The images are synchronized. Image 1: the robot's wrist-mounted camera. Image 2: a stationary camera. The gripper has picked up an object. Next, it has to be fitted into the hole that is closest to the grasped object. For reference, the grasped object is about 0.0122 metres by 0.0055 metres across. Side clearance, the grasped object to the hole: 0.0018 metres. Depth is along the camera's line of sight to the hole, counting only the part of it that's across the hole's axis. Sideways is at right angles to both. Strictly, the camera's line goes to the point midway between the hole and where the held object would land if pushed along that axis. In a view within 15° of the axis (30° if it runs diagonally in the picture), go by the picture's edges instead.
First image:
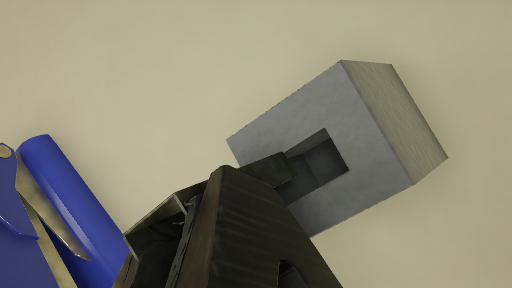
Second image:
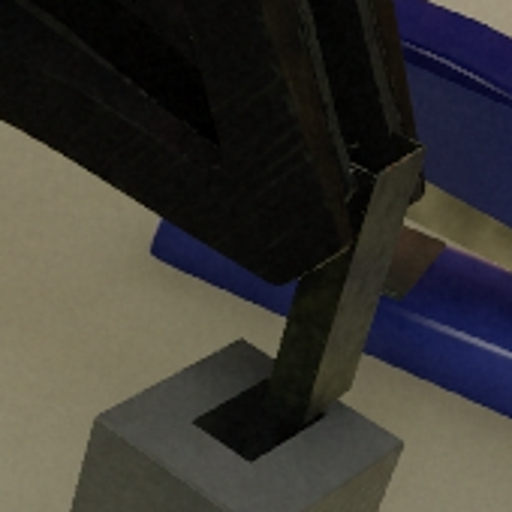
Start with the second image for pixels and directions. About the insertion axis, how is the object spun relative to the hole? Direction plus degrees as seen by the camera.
CCW 4°
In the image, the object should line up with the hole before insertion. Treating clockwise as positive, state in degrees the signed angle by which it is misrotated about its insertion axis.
-4°
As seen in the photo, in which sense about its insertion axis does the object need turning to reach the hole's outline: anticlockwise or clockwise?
clockwise
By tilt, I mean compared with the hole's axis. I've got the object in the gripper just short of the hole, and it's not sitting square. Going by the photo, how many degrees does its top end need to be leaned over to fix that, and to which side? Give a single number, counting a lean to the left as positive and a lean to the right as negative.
-2°
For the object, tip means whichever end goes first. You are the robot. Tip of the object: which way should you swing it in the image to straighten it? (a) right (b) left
b
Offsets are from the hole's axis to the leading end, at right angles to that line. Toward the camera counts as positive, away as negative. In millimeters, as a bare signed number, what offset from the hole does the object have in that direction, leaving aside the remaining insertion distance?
-5.9
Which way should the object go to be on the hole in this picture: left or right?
left
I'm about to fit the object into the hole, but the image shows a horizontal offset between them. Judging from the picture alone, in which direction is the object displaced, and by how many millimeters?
Right, 4.5 mm.
